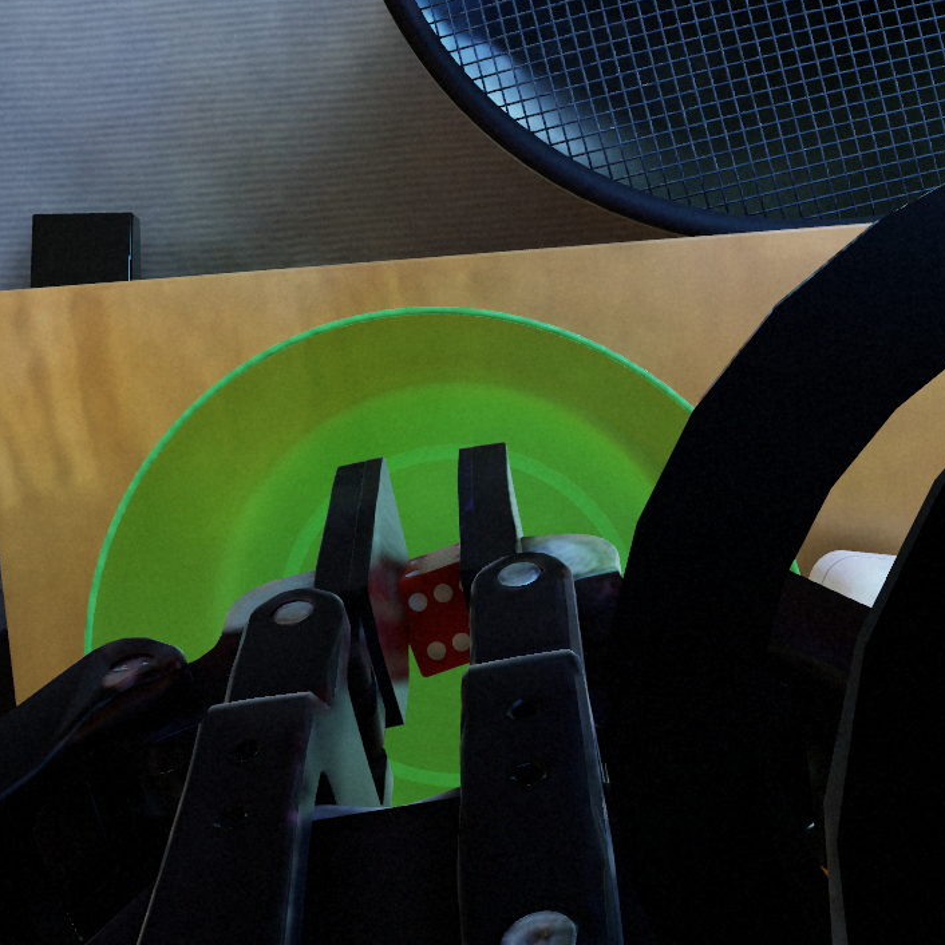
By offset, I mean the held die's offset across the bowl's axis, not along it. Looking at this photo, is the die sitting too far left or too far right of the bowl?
It's sitting too far right.

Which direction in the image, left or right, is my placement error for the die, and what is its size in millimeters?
Right, 2.3 mm

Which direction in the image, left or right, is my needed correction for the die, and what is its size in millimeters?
Left, 2.3 mm

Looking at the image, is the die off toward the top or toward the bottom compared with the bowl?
It's off toward the top of the image.

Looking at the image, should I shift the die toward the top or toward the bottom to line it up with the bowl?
Shift it toward the bottom of the image.

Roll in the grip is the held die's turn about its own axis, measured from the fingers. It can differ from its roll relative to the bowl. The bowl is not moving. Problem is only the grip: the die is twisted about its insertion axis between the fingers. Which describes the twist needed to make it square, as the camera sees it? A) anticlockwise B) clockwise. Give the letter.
B

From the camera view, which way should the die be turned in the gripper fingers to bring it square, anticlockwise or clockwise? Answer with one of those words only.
clockwise

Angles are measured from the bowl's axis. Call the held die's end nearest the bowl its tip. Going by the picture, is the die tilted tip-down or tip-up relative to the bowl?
tip-up

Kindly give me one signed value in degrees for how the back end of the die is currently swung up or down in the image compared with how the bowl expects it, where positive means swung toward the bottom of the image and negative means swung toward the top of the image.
+2.0°
